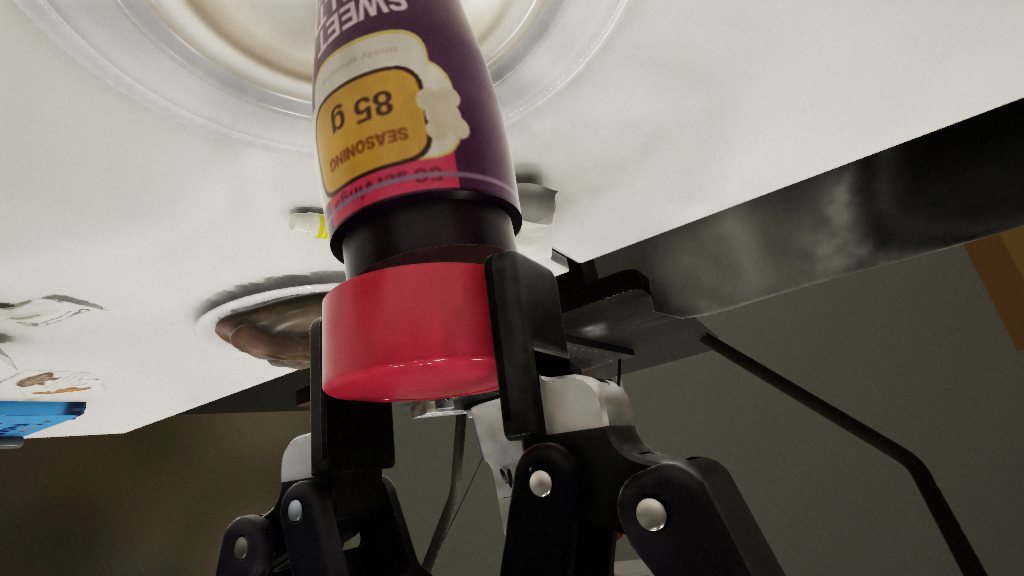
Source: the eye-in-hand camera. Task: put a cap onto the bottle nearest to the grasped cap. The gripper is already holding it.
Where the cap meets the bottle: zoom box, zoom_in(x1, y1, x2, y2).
zoom_in(260, 120, 640, 500)
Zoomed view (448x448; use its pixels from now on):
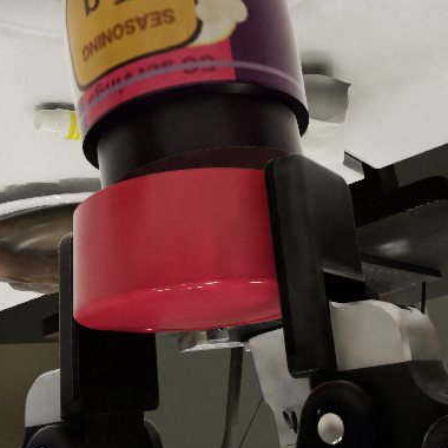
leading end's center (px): [201, 213]
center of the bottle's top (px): [208, 190]
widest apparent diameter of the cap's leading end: 248 px
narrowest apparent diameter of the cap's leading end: 78 px
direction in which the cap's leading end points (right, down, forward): [-0.12, -0.94, 0.32]
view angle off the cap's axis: 71.8°
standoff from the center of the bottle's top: 4.7 mm
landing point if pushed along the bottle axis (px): [198, 192]
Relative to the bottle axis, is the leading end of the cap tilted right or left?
right
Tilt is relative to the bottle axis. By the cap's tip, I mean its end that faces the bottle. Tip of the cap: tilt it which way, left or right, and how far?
5.0° to the left
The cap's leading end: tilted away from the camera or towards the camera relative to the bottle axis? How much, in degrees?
0.6° away
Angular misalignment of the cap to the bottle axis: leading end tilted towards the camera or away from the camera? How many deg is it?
0.6° away
